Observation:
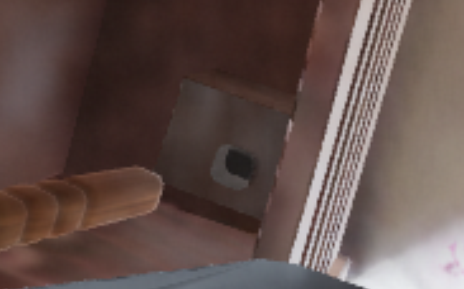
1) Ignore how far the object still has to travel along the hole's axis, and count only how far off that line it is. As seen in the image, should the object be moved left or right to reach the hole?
Right
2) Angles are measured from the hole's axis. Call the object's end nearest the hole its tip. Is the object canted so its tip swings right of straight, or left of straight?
Right
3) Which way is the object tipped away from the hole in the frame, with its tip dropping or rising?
dropping
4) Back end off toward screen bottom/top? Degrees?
Toward screen top, 3°
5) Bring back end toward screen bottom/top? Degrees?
Toward screen bottom, 3°
